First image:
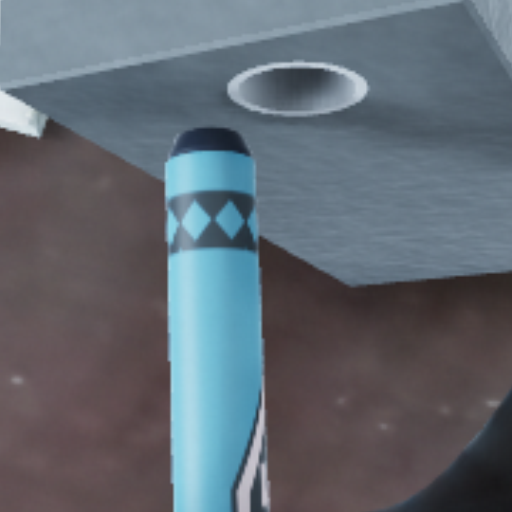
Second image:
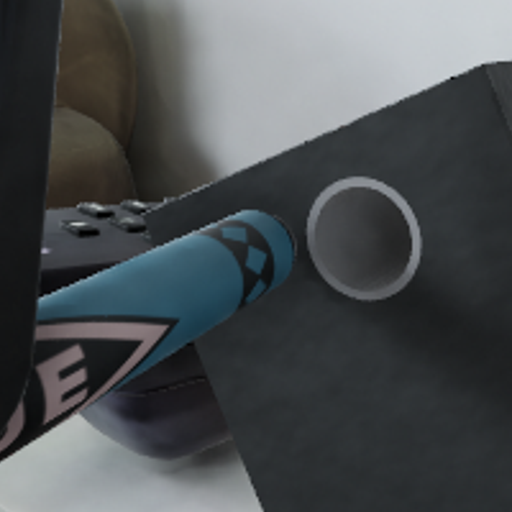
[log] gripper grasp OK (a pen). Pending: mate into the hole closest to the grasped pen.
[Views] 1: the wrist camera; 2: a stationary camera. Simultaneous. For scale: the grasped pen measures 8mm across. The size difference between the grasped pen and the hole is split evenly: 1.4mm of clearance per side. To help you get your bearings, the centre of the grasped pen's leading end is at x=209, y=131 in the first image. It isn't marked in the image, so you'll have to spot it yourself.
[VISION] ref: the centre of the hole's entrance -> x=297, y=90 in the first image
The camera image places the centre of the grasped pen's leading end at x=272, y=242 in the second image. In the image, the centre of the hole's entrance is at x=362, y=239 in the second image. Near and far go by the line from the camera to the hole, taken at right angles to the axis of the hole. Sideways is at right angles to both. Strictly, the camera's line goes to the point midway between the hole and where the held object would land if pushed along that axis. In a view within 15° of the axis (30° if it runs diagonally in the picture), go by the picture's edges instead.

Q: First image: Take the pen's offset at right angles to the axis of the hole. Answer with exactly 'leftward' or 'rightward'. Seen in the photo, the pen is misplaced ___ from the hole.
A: leftward
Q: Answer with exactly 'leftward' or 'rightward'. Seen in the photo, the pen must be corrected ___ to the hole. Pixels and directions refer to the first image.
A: rightward
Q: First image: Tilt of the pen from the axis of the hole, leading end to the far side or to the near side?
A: Near side
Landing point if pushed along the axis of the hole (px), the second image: x=293, y=233
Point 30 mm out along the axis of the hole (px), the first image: x=299, y=423
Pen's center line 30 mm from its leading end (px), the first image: x=220, y=470
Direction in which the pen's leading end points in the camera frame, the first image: [-0.04, -0.98, 0.21]
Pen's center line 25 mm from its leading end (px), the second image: x=88, y=340
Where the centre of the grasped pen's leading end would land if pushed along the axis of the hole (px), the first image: x=209, y=91
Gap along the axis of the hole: 4 mm
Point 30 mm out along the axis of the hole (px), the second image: x=159, y=345
